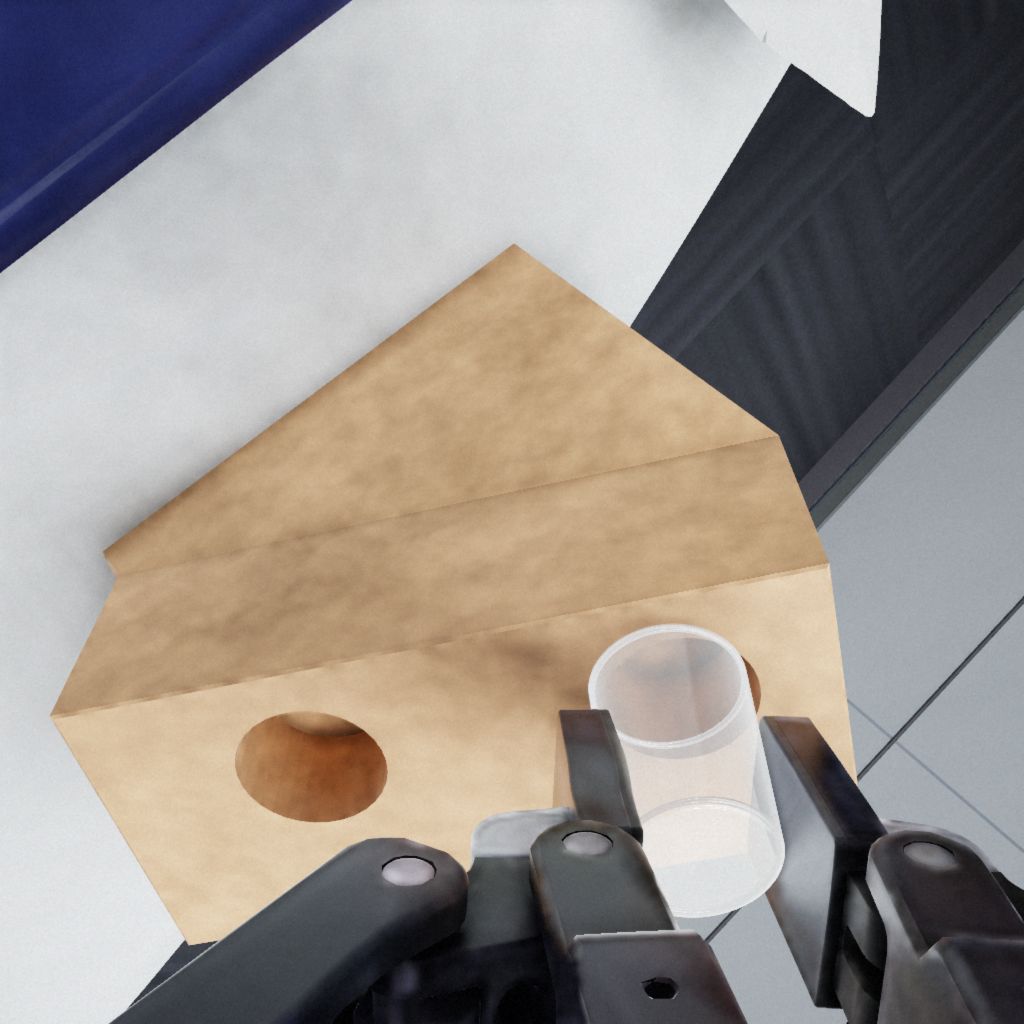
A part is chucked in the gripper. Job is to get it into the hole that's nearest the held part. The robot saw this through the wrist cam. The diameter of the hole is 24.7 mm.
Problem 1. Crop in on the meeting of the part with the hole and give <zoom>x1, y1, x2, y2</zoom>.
<zoom>480, 470, 930, 920</zoom>
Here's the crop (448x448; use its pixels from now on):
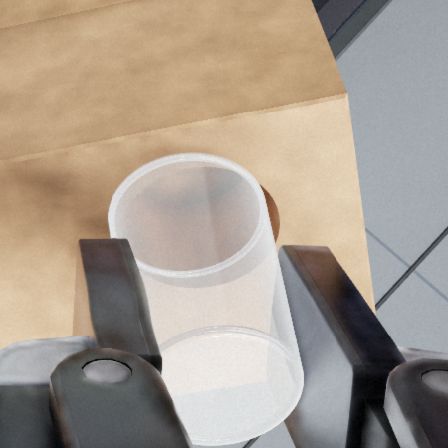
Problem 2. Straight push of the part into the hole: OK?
No. Move the part 1.6 mm right and 5.1 mm farther from the camera. Then guide it straight in.
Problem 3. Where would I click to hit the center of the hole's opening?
[200, 229]
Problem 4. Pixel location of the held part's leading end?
[186, 215]
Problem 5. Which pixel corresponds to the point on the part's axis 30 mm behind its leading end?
[214, 366]
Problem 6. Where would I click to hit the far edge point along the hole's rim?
[209, 286]
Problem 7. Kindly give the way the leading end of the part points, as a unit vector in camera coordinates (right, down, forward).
[-0.01, -0.53, 0.85]
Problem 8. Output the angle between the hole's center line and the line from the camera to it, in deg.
42 degrees
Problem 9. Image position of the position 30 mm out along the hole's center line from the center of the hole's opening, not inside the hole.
[226, 378]
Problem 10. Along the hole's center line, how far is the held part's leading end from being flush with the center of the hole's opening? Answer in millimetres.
2.2 mm
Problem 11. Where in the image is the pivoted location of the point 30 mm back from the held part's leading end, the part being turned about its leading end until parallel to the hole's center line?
[211, 366]
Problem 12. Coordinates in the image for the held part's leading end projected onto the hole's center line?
[201, 239]
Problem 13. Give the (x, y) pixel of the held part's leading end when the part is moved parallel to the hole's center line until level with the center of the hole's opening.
[185, 206]
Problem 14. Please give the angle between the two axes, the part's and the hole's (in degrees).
1 degree
